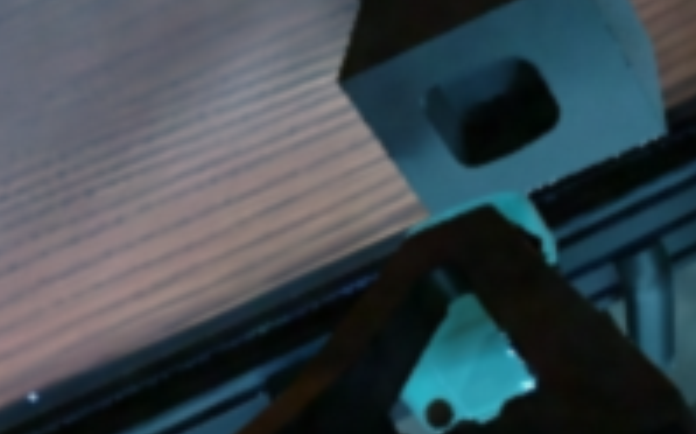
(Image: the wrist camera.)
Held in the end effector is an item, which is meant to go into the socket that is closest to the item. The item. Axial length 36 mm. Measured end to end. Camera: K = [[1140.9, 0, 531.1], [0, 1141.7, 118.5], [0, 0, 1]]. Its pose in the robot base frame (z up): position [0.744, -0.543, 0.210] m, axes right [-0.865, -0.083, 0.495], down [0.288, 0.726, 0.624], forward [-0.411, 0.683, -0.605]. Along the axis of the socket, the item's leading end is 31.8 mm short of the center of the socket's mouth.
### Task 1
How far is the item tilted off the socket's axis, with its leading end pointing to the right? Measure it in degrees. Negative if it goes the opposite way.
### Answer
-1
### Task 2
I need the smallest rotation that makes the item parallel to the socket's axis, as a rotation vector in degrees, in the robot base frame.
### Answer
[0, 1, 0]
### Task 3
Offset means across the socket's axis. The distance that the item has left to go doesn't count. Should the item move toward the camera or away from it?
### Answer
toward
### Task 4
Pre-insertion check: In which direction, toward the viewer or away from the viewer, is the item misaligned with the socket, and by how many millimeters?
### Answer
Away from the viewer, 5 mm
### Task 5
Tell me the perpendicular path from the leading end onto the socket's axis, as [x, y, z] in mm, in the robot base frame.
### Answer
[-0.6, -4.6, -0.7]
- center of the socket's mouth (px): (492, 111)
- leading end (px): (482, 234)
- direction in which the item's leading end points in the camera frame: [0.00, -0.52, 0.86]
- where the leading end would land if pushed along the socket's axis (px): (490, 132)
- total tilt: 1 deg
